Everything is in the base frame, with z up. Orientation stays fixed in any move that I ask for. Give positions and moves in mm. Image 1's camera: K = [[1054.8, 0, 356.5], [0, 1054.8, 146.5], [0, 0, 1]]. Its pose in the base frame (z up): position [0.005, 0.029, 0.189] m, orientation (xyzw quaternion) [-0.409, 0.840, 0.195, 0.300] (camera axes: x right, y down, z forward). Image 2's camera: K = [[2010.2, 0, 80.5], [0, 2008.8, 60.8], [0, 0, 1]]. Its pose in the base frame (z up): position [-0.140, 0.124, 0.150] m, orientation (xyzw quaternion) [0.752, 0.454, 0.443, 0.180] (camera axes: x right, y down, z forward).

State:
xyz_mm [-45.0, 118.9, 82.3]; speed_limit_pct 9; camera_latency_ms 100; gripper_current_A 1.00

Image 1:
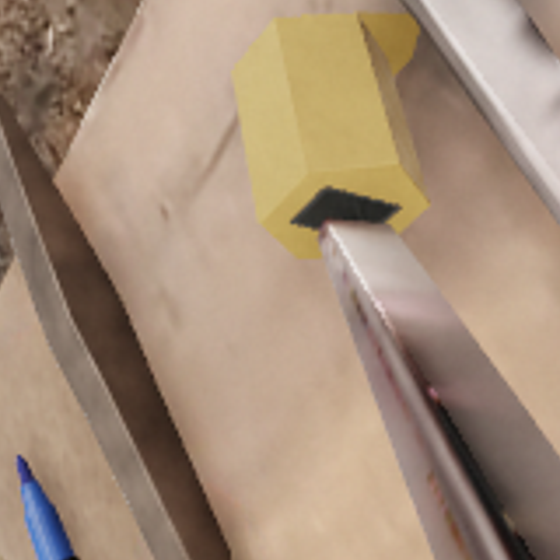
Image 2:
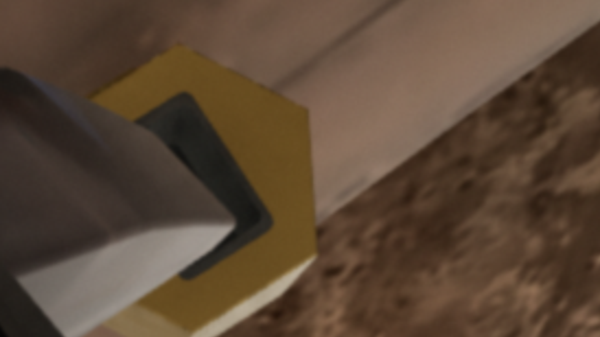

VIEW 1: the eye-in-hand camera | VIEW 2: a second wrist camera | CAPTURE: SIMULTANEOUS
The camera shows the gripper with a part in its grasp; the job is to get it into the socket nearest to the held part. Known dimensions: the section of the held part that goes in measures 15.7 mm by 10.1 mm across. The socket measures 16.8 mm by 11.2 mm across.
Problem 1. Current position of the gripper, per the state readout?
[-45.0, 118.9, 82.3]
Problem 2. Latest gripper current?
1.00 A
